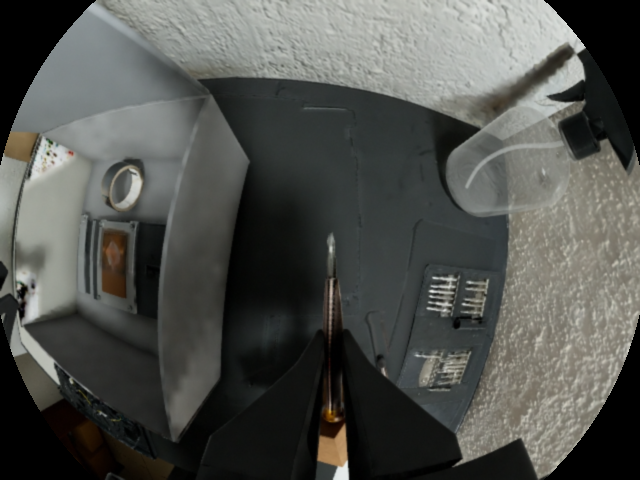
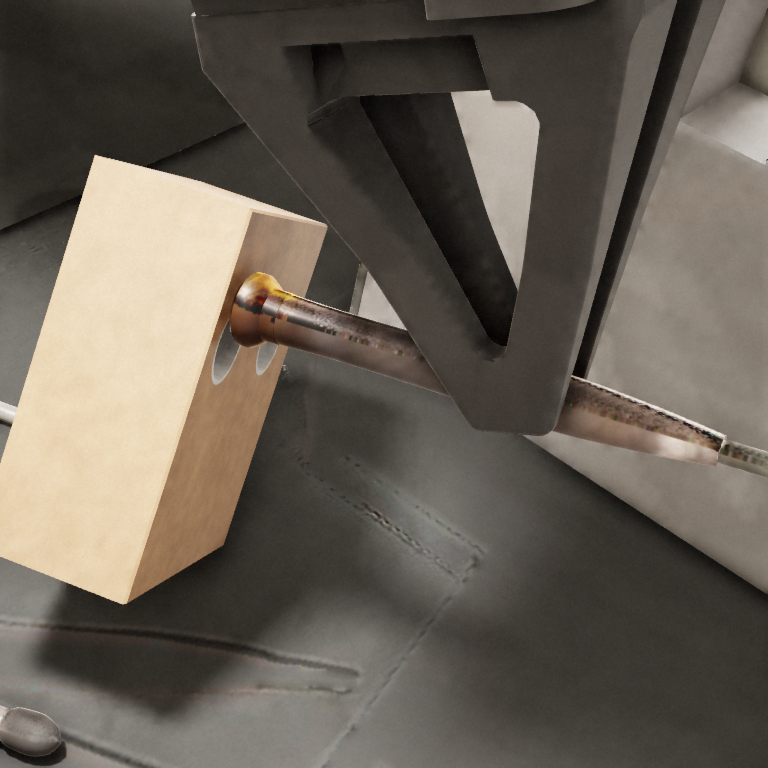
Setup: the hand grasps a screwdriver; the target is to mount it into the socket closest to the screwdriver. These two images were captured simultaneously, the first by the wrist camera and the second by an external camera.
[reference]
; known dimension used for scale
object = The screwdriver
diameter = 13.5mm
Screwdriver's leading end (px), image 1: (333, 415)
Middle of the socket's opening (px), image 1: (333, 408)
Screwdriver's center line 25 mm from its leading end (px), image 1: (333, 387)
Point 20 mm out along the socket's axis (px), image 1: (327, 384)
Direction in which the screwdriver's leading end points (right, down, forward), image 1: [0.03, 0.99, 0.11]
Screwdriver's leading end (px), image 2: (244, 306)
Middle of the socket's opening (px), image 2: (230, 343)
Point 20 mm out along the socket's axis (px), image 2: (331, 379)
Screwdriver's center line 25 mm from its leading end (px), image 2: (367, 344)
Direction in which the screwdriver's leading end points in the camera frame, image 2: [-0.89, -0.28, 0.36]
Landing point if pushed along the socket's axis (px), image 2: (236, 304)
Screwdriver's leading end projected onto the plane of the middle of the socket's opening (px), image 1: (334, 417)
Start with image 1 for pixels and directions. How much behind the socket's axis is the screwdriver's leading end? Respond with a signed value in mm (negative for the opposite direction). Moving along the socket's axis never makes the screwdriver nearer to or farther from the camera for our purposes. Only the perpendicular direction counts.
-8.6
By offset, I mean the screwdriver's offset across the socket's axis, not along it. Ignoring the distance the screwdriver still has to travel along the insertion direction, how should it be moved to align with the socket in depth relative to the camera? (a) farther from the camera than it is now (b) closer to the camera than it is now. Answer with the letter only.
a
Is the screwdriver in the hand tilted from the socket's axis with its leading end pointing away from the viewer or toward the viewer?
Away
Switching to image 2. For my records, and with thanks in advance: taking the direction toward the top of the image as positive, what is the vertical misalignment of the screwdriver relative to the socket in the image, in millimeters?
+7.1 mm
